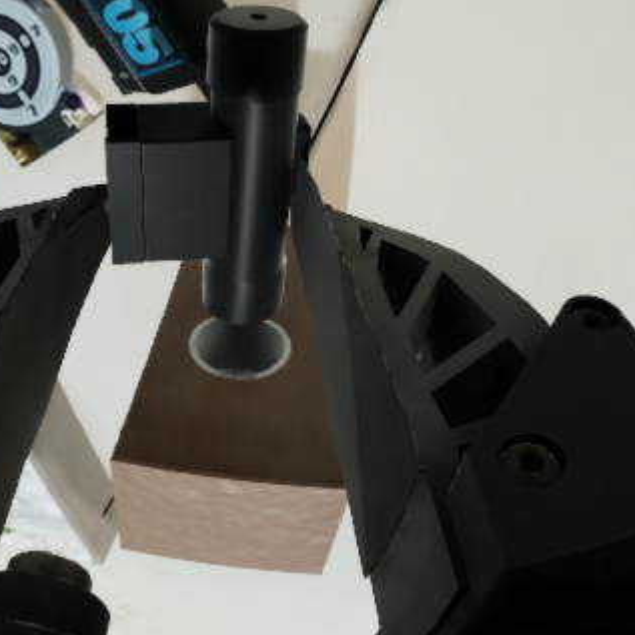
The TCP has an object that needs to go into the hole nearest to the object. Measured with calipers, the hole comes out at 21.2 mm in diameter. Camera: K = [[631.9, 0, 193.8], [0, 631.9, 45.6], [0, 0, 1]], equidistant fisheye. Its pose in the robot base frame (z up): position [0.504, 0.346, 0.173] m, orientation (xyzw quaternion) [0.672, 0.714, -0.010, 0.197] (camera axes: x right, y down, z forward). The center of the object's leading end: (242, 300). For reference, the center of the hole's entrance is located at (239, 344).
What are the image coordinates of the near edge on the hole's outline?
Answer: (237, 374)
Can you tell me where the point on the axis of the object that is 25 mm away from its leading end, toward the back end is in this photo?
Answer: (248, 207)
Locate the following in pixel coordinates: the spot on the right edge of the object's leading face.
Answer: (281, 302)
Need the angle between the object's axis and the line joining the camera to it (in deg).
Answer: 48°
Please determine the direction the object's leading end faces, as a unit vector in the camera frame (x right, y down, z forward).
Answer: [-0.01, 0.94, 0.33]
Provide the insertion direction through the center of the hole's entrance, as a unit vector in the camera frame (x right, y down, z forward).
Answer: [-0.02, 0.96, 0.27]
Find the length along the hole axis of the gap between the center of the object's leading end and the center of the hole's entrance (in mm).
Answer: 17 mm
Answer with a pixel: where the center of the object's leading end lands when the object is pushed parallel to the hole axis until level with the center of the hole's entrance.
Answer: (237, 356)
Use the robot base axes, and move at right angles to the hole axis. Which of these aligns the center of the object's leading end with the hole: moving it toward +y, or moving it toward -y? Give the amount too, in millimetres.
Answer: 0 mm
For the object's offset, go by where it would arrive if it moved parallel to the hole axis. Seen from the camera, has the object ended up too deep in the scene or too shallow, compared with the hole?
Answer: Too shallow
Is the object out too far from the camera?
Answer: No
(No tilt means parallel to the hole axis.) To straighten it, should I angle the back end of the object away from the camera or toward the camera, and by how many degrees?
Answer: Away from the camera, 4 degrees
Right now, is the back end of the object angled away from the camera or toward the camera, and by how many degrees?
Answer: Toward the camera, 4 degrees
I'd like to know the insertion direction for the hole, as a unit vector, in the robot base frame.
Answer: [1.00, 0.00, 0.00]
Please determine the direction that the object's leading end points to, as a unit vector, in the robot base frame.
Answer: [1.00, -0.01, -0.07]
